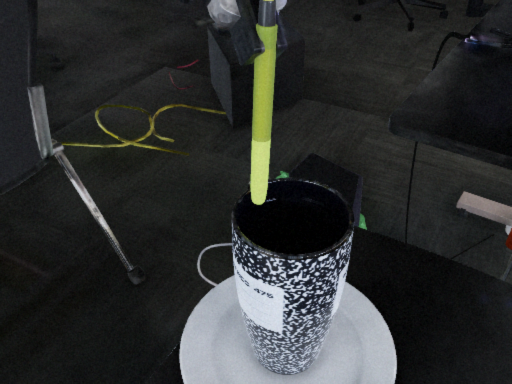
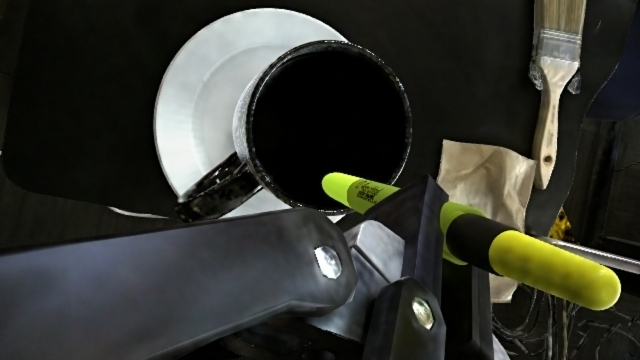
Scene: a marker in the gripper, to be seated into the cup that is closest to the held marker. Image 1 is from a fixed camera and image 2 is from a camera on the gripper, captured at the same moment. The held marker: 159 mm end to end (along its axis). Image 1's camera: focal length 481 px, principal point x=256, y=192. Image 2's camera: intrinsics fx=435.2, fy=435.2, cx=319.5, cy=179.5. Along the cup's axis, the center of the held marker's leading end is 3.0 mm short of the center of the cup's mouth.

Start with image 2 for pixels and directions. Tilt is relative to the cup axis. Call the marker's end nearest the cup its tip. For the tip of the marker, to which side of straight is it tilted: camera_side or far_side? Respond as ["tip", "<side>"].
["tip", "far_side"]
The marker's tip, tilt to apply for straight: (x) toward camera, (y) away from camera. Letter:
x
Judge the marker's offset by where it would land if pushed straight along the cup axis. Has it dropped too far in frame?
Yes
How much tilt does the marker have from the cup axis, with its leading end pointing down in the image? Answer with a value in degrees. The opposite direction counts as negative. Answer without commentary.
0.5
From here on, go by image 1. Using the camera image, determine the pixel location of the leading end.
x=258, y=201
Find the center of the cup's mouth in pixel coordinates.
x=292, y=213
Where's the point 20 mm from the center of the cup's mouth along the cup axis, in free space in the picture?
x=293, y=190
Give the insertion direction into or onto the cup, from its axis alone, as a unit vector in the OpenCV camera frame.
[0.01, 0.79, 0.61]
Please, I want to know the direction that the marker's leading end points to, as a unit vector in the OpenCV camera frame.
[-0.04, 0.83, 0.55]
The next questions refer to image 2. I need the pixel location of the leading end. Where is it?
x=330, y=183
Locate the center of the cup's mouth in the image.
x=334, y=130
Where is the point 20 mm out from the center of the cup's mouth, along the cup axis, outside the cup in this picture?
x=348, y=130
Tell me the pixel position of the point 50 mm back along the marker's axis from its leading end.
x=361, y=195
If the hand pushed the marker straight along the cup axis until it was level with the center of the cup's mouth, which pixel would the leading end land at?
x=328, y=182
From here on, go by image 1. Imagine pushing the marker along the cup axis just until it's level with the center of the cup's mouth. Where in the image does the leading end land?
x=258, y=204
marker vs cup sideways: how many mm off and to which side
24.5 mm, left
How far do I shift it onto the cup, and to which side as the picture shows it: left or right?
24.5 mm to the right
